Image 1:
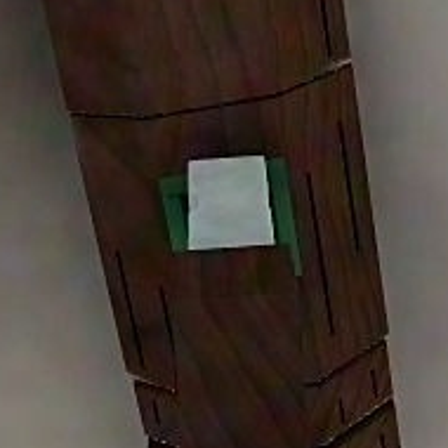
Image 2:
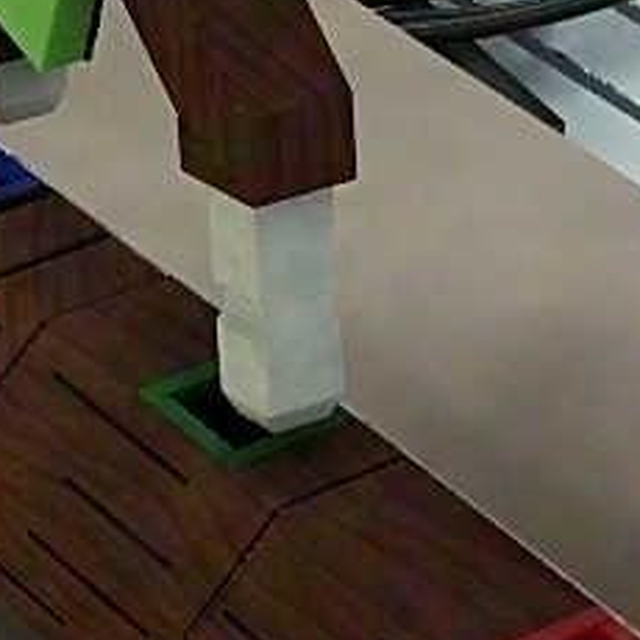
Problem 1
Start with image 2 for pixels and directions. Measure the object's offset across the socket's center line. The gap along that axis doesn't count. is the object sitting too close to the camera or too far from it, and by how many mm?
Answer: too close to the camera, 8 mm

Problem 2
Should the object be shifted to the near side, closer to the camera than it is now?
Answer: No

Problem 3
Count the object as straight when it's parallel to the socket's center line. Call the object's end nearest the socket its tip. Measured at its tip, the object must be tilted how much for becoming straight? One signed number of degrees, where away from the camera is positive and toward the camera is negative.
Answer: +11°

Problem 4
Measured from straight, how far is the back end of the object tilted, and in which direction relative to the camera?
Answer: 11°, away from the camera

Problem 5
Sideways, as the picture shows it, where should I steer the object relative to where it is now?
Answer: Further left

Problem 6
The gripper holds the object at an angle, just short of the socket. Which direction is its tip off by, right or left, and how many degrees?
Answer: Right, 7 degrees

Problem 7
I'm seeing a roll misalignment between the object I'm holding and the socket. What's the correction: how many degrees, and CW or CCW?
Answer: 6° CCW
